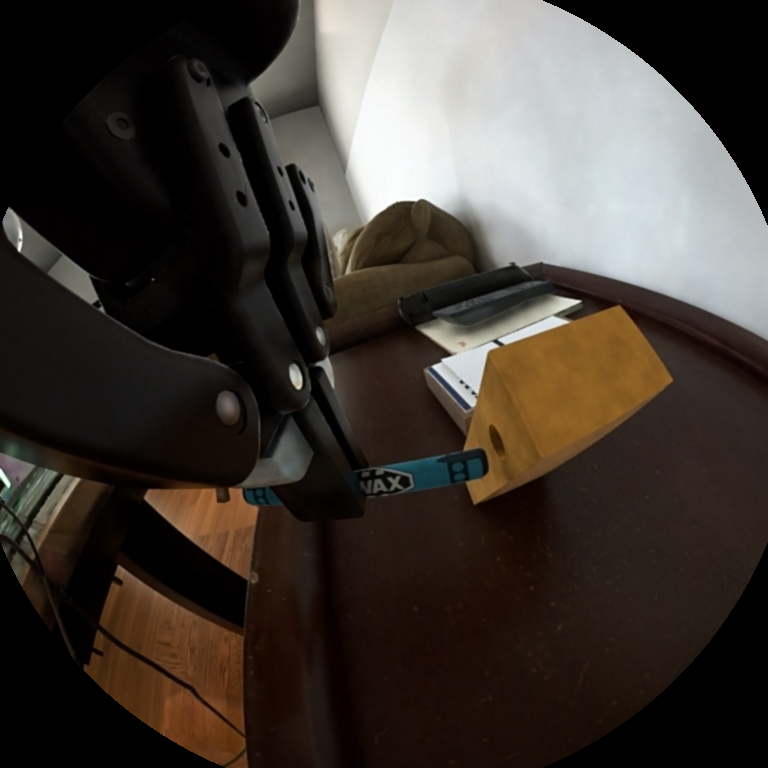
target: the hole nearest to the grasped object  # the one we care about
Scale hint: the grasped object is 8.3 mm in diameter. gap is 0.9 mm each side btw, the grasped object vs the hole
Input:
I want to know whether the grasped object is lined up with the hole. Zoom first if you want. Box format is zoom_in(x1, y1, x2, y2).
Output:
zoom_in(350, 370, 540, 560)
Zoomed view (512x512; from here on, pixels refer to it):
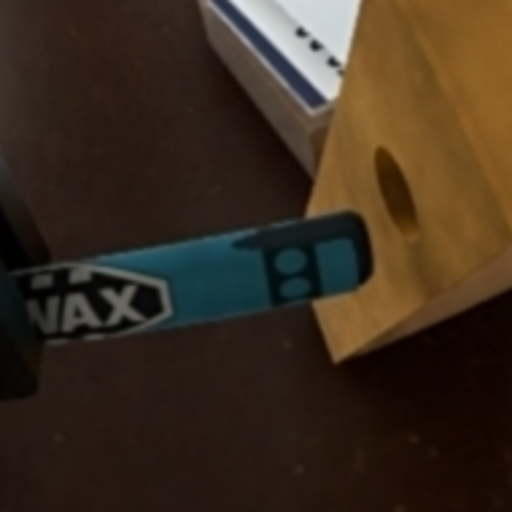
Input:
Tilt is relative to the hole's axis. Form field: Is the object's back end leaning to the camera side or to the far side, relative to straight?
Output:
The back end leans 6° to the far side.
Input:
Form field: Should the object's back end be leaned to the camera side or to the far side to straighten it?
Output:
The back end should be leaned 6° to the camera side.
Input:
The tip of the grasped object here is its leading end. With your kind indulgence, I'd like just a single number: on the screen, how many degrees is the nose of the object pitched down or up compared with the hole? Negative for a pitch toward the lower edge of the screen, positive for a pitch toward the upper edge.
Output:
-9°
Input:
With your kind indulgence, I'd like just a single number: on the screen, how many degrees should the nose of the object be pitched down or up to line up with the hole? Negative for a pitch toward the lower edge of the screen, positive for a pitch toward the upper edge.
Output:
+9°
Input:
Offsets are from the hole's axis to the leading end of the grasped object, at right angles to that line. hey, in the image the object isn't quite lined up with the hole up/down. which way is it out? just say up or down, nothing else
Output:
down
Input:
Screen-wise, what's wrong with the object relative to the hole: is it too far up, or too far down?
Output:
It's too far down on the screen.
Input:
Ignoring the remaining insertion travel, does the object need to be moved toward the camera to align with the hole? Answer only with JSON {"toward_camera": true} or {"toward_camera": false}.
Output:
{"toward_camera": true}
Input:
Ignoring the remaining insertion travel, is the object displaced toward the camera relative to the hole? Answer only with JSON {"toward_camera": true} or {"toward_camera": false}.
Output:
{"toward_camera": false}
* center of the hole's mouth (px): (395,194)
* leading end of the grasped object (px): (371,243)
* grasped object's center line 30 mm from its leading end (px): (78,298)
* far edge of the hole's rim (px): (383,200)
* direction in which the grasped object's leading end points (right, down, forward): [0.96, -0.22, -0.17]
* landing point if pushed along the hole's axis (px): (404,230)
